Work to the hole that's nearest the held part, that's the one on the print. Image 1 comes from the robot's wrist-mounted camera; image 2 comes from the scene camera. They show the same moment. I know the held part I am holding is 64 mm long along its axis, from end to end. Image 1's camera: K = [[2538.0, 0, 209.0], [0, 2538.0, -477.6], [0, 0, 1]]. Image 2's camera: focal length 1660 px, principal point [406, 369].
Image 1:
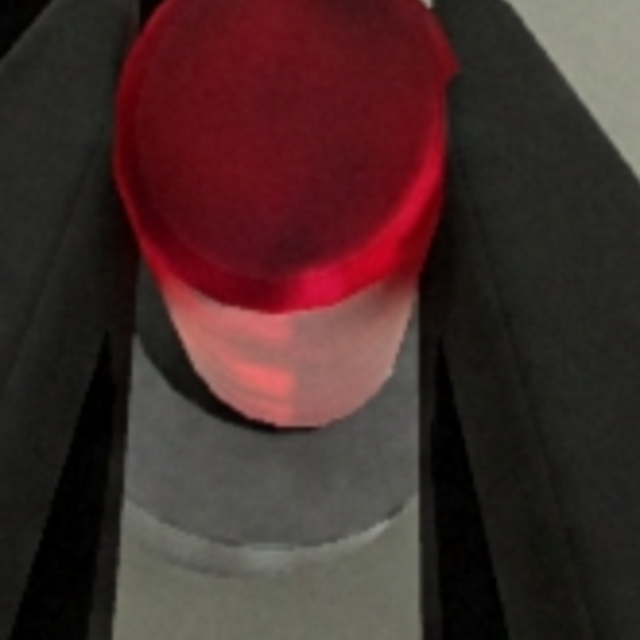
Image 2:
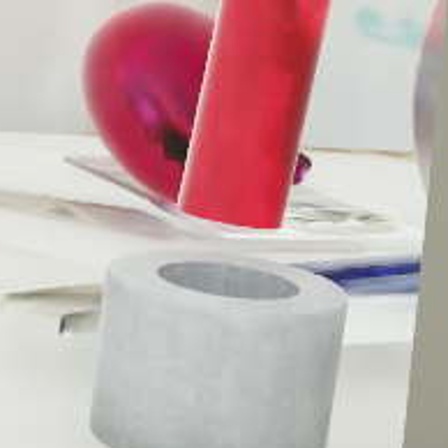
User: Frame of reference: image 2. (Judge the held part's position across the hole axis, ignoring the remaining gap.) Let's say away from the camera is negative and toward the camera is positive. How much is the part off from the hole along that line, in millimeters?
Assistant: -2.9 mm
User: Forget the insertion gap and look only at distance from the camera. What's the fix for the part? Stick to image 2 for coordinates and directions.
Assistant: Move it toward the camera.
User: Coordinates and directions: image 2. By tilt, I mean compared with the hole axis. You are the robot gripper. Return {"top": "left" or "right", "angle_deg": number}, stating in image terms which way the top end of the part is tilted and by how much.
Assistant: {"top": "right", "angle_deg": 7}
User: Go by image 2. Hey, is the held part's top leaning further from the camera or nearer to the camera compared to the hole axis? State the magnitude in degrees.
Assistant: 4 deg further
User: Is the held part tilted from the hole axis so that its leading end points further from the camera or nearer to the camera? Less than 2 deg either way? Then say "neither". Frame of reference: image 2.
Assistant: nearer
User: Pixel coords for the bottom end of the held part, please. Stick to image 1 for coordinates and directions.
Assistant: [290, 318]
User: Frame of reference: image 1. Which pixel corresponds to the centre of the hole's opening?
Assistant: [269, 290]
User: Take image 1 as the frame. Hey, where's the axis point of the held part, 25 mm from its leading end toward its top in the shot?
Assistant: [268, 259]
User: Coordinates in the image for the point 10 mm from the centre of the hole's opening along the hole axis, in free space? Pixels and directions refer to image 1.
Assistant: [283, 258]
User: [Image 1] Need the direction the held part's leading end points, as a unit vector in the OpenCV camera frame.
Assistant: [0.07, 0.41, 0.91]
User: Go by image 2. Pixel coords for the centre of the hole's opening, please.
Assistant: [228, 280]
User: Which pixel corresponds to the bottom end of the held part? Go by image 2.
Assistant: [228, 221]
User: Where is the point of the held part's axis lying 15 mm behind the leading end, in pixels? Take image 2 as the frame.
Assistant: [258, 106]
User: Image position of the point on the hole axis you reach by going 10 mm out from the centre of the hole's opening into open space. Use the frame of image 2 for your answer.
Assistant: [239, 203]
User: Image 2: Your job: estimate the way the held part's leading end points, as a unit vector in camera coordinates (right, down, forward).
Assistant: [-0.27, 0.94, 0.19]
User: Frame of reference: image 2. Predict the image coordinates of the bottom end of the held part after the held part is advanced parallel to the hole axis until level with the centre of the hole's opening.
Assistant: [221, 273]
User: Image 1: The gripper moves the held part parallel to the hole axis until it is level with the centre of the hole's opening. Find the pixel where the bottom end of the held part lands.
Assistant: [281, 338]
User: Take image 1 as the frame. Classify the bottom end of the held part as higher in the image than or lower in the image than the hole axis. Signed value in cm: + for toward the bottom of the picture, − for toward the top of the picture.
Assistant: +0.30
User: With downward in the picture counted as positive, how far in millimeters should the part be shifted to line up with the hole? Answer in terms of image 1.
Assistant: -3.0 mm
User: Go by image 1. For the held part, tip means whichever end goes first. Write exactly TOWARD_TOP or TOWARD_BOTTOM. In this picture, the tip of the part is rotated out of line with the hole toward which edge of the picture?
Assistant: TOWARD_TOP
